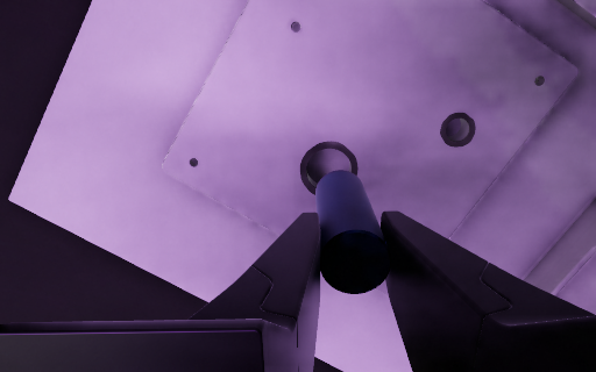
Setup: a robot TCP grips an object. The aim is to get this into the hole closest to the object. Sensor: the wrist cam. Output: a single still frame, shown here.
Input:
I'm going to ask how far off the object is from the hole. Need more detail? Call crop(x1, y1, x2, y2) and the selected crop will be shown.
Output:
crop(250, 110, 430, 290)
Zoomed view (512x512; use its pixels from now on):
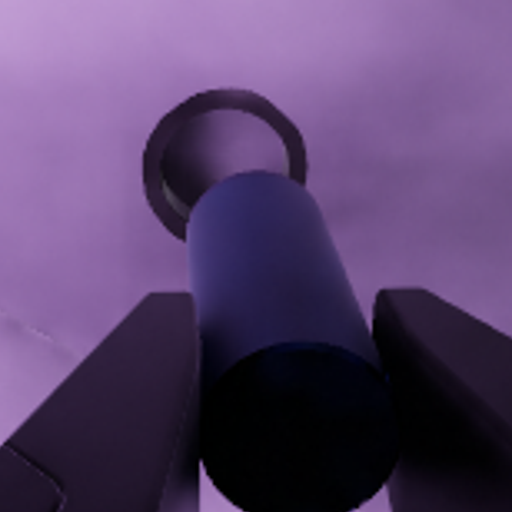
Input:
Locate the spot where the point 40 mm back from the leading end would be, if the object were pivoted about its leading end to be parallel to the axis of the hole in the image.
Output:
x=294, y=392
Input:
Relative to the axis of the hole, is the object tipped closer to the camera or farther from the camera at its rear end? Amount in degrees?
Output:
closer, 1 deg
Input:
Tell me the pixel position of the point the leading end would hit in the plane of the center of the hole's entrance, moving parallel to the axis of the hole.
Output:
x=242, y=180
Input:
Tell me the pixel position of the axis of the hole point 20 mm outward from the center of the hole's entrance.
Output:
x=234, y=220
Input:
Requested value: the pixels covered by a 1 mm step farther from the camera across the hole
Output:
7.3
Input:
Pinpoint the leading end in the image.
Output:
x=255, y=236
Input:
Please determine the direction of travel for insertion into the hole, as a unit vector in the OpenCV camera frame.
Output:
[0.01, -0.32, 0.95]
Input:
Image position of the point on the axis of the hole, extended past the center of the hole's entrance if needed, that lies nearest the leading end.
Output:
x=235, y=227
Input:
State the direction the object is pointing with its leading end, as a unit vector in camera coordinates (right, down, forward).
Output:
[0.02, -0.30, 0.95]
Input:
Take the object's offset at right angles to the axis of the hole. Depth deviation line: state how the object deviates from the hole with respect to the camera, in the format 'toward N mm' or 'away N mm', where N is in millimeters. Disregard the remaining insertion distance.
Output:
away 1.6 mm
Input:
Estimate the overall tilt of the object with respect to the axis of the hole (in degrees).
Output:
1 deg
